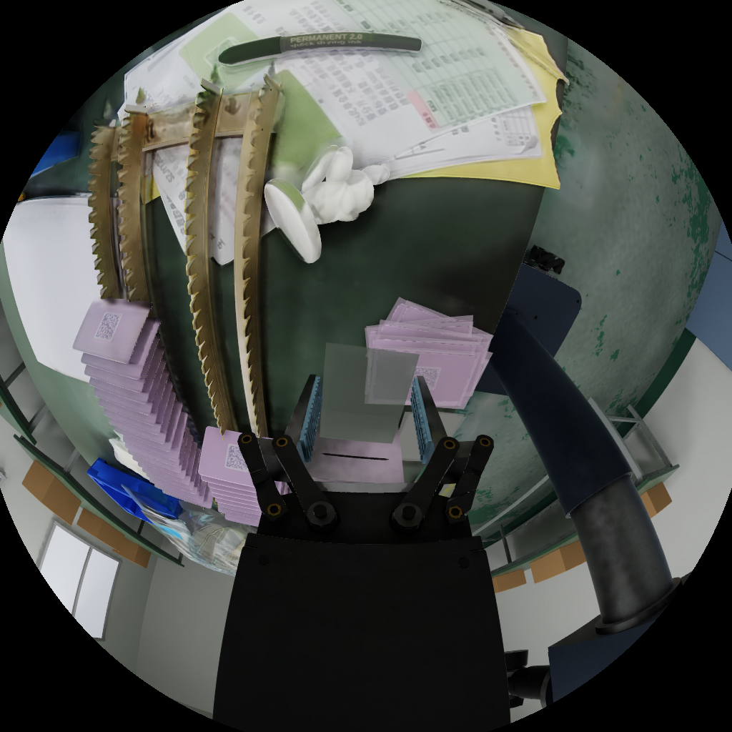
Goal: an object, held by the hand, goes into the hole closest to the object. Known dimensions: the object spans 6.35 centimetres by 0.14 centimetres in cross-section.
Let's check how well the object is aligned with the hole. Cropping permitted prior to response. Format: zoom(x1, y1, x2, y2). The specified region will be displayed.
zoom(240, 330, 430, 520)
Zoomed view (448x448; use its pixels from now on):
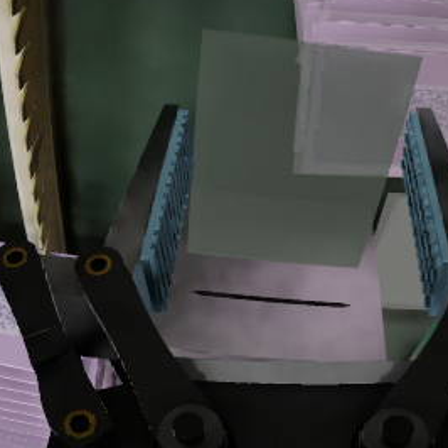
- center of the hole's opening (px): (272, 300)
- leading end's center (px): (273, 261)
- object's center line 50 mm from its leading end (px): (293, 156)
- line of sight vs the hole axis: 34°
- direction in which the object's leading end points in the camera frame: [-0.15, 0.84, 0.52]
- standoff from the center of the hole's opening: 25.0 mm
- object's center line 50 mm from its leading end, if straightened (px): (292, 164)
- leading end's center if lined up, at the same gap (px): (279, 262)
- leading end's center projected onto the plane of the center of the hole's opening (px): (266, 298)
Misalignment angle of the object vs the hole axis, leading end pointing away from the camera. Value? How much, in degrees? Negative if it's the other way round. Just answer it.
-4
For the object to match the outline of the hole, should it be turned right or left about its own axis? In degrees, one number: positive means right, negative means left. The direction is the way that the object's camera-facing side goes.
0
